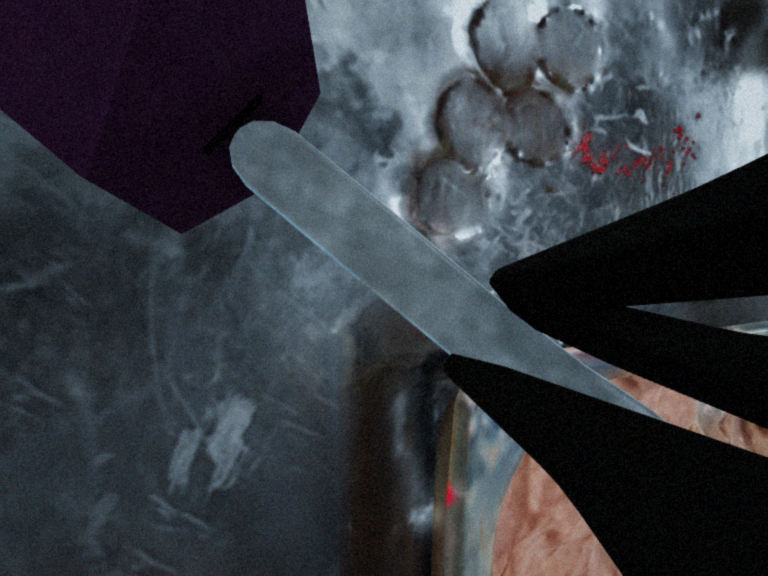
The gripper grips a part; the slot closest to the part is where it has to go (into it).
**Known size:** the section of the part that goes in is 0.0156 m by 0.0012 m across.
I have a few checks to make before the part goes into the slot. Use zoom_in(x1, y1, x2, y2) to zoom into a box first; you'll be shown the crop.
zoom_in(120, 10, 400, 290)
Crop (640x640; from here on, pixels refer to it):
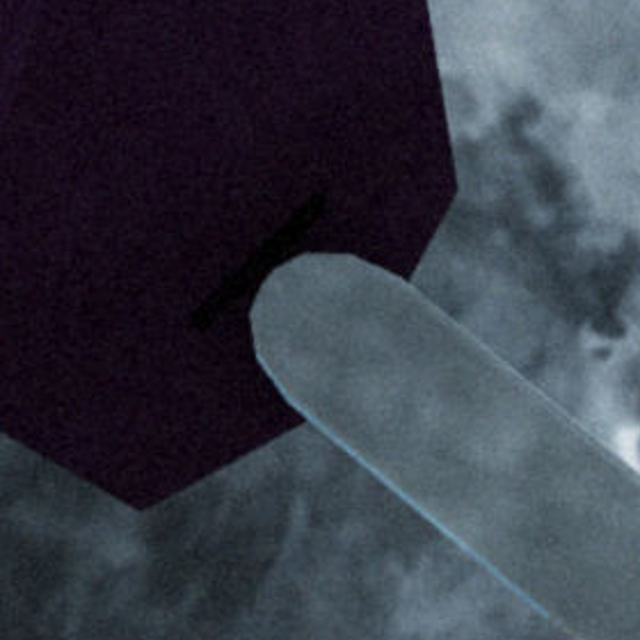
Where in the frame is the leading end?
(271, 279)
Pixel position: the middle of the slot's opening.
(260, 261)
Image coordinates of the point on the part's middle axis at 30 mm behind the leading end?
(519, 483)
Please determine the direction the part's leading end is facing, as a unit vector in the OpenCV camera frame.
[-0.77, -0.64, 0.05]
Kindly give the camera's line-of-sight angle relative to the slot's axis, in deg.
55°
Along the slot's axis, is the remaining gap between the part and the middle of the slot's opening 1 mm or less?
yes
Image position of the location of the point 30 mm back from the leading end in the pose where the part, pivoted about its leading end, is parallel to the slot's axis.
(521, 482)
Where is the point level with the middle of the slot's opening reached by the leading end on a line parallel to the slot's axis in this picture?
(268, 276)
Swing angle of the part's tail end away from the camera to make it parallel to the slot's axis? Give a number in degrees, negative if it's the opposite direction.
1
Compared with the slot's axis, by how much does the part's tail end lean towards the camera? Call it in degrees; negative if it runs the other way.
1
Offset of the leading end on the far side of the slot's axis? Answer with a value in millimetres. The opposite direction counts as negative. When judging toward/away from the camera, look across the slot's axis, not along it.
2
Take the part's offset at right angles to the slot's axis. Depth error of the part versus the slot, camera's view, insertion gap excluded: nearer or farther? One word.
farther
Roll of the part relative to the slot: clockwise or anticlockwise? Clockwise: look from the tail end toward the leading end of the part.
anticlockwise
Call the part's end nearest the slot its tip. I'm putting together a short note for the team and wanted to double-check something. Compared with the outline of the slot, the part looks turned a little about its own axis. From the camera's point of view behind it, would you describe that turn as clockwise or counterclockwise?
Counterclockwise
